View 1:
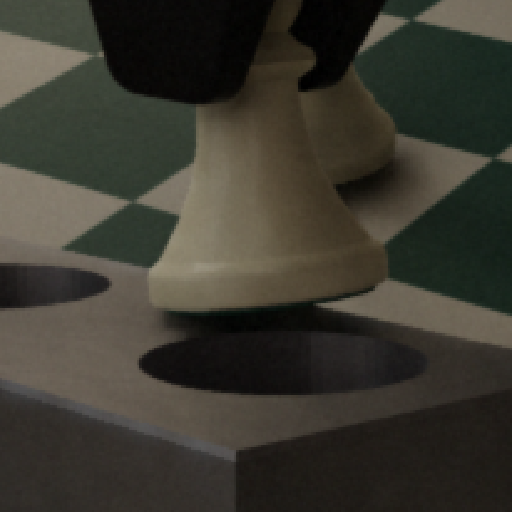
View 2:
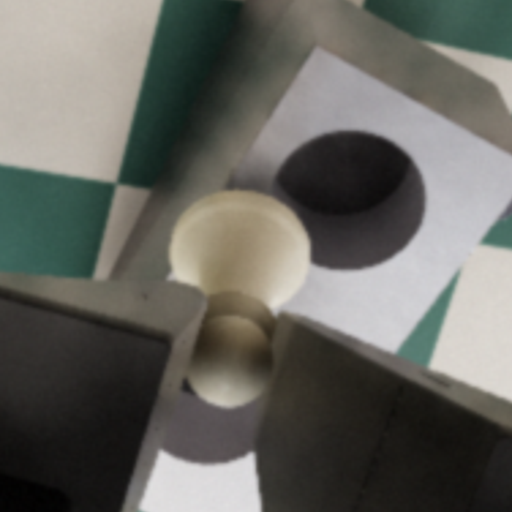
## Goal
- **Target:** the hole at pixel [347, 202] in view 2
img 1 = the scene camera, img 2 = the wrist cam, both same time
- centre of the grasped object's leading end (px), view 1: (270, 298)
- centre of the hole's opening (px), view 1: (284, 360)
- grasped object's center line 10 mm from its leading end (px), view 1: (257, 181)
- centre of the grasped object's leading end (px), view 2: (240, 245)
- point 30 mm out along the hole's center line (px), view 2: (361, 303)
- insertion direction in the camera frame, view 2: [0.10, -0.39, 0.92]
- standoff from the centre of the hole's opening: 1.7 mm
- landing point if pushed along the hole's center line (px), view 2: (240, 240)
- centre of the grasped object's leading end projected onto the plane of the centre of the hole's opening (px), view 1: (270, 317)
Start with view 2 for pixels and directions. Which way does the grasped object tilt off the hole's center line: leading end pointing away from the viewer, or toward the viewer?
toward
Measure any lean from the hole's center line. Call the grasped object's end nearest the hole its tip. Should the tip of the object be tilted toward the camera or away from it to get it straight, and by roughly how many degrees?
Away from the camera, 7°
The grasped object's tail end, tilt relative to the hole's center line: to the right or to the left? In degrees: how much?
3 degrees left
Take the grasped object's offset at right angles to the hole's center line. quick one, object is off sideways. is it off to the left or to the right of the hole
to the left
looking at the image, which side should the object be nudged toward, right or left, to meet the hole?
right
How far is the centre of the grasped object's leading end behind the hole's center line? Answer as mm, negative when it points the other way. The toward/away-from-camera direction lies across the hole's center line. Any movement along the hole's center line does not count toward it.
5.6
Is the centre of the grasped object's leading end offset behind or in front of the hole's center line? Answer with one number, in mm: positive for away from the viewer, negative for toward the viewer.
5.6
